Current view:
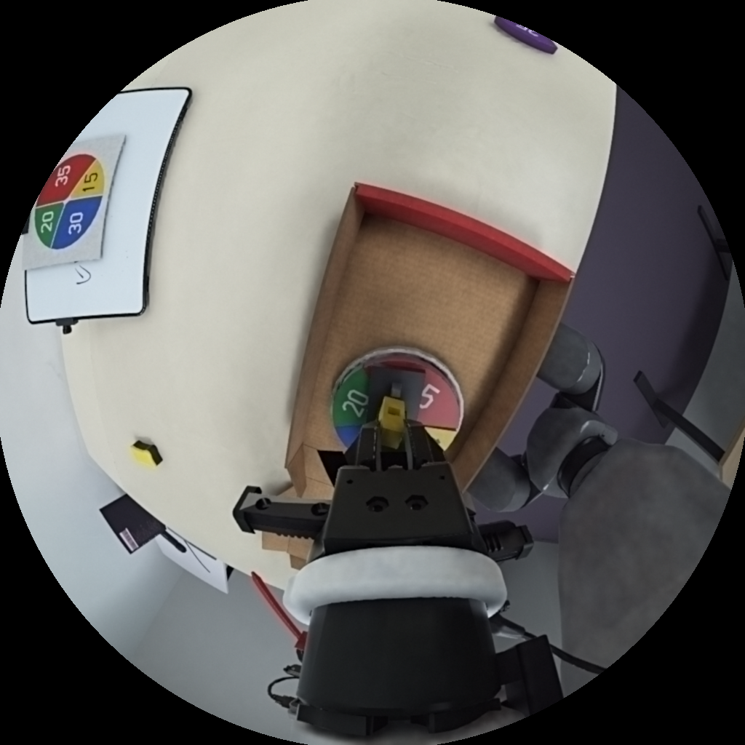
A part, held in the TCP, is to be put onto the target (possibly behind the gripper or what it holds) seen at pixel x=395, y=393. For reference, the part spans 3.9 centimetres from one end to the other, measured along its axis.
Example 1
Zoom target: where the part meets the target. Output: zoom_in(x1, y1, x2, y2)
zoom_in(340, 360, 440, 460)
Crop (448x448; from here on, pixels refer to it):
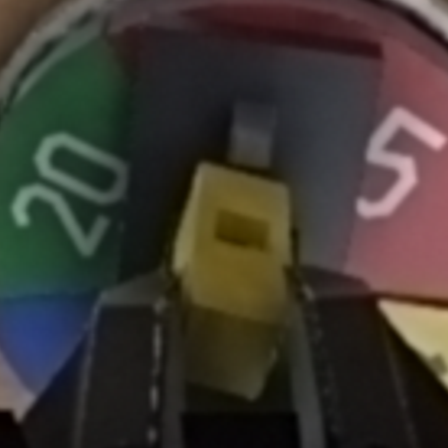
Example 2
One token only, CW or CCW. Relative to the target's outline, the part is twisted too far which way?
CW
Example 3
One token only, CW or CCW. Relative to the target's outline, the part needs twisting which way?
CCW
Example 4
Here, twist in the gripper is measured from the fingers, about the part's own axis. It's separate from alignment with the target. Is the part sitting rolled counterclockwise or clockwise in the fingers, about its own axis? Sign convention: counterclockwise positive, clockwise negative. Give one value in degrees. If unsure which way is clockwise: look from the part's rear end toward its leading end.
-19.0
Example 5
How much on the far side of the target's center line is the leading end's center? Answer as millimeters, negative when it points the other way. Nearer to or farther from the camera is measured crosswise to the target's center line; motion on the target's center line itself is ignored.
9.3
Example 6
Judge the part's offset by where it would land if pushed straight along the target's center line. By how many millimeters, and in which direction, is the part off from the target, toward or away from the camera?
9.3 mm away from the camera
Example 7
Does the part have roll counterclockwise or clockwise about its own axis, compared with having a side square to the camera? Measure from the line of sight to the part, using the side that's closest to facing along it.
clockwise
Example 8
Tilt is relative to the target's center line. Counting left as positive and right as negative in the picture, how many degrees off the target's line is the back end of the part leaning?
-1.9°
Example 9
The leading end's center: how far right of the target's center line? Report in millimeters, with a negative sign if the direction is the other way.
-1.9
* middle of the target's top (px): [250, 151]
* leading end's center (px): [231, 211]
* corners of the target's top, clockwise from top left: [234, 132], [270, 137], [265, 170], [229, 165]
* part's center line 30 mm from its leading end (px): [227, 315]
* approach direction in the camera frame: [0.12, -0.35, 0.93]
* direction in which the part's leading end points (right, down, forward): [0.09, -0.35, 0.93]
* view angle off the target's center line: 25.5°
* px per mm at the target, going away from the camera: 5.8
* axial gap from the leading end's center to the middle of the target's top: 2.9 mm
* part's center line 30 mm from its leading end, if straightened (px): [219, 316]
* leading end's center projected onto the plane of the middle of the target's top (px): [232, 203]
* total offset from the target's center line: 9.5 mm
